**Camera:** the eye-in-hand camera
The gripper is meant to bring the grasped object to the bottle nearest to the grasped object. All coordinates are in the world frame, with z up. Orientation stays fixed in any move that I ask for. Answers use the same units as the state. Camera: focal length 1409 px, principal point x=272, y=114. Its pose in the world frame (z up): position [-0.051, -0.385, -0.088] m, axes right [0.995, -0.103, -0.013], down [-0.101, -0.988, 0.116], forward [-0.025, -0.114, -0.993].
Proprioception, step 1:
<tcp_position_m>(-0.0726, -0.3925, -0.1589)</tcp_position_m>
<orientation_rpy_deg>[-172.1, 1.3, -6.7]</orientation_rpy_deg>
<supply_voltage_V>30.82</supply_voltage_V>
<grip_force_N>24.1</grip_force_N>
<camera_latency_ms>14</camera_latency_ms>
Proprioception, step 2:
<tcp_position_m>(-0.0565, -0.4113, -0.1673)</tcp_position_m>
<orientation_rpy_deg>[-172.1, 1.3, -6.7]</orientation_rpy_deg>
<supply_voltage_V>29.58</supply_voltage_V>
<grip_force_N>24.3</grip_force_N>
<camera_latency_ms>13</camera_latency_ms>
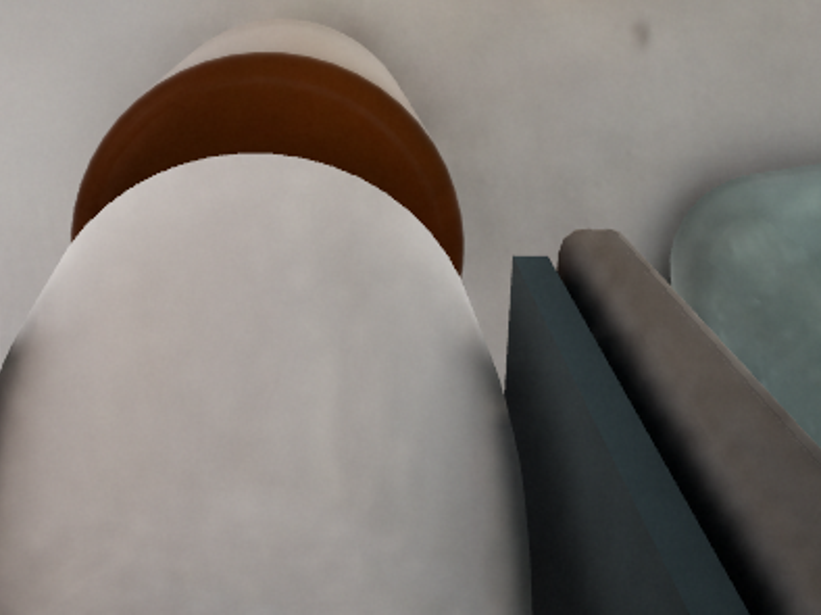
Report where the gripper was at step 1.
(-0.0726, -0.3925, -0.1589)
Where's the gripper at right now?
(-0.0565, -0.4113, -0.1673)
